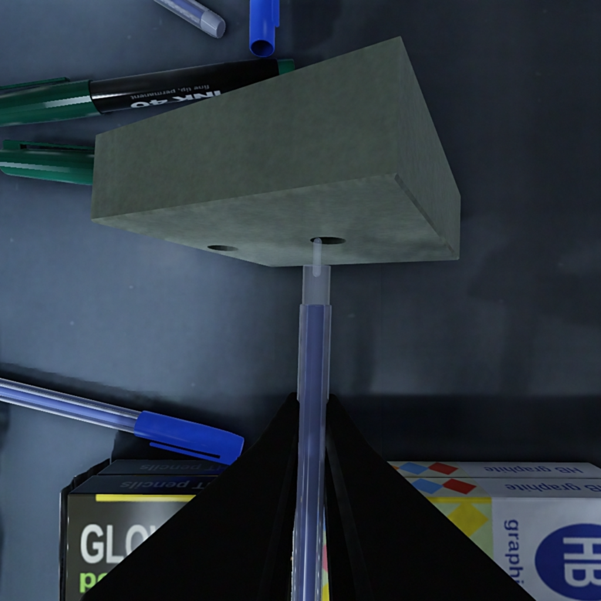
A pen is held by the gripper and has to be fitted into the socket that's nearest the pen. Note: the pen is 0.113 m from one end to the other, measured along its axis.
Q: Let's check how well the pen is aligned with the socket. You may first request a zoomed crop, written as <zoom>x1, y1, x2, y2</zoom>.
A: <zoom>220, 170, 380, 330</zoom>
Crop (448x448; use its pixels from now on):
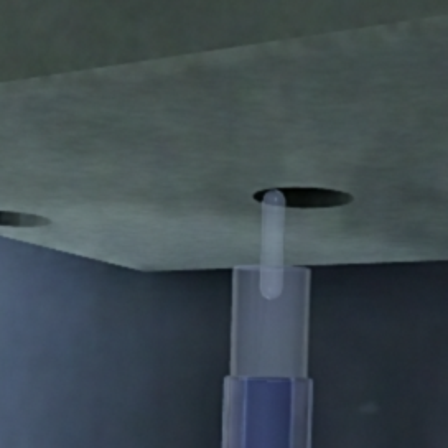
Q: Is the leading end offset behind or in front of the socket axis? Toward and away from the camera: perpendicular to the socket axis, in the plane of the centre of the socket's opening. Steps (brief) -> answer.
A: Leading end at x=274, y=189, socket at x=303, y=198
Gap along the axis ≈ 0.2 mm
Pushed straight in, it lands at x=274, y=187
Its miss has a component of 9.4 px toward the viewer
Scale that way ≈ 2.11 px/mm
Offset = 9.4 / 2.11 = 4.5 mm
Answer: In front
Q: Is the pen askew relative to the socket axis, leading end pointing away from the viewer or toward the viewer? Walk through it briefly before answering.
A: If it were straight, the pen would be seen about 78° from end-on
It's seen about 81° from end-on
Its rear end leans 81 - 78 = 3° away from the viewer, so its leading end points toward the viewer
Answer: Toward
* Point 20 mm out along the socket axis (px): x=296, y=393
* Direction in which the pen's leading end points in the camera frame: [0.03, -1.00, -0.01]
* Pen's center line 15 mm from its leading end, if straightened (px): x=268, y=342
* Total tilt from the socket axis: 3°
